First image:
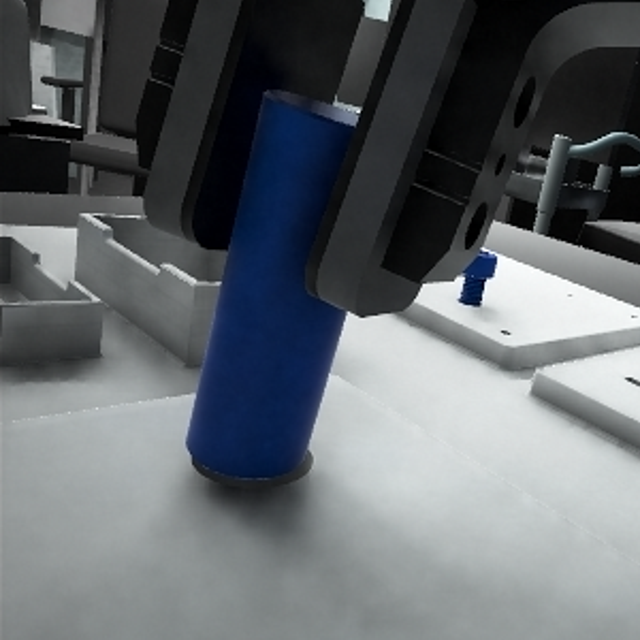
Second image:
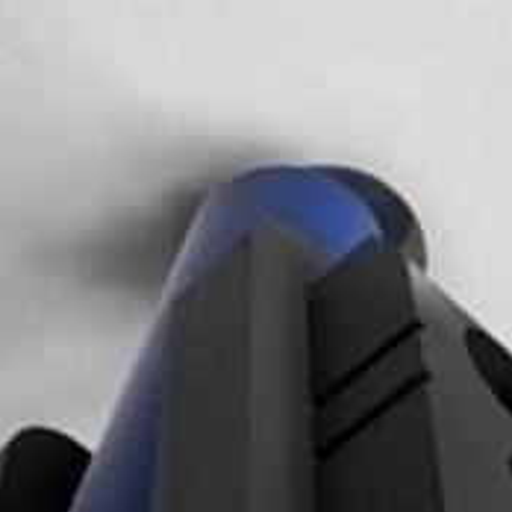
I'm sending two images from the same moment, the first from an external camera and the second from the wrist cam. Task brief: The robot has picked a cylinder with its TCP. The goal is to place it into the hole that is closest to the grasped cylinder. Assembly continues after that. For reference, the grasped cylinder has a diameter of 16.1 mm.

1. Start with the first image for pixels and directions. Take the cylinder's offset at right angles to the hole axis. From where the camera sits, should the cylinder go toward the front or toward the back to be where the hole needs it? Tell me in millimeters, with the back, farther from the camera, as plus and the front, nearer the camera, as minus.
+3.4 mm
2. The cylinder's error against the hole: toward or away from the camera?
Toward
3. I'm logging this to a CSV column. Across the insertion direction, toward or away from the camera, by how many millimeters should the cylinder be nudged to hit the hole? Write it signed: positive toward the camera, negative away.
-3.4
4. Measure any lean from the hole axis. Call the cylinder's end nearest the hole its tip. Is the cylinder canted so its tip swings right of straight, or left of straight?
Left
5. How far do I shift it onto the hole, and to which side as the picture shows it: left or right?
1.1 mm to the right
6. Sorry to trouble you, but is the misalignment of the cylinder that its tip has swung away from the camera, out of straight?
Yes
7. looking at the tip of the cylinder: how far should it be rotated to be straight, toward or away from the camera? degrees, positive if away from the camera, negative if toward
-5°
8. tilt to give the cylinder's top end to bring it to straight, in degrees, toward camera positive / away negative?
-5°
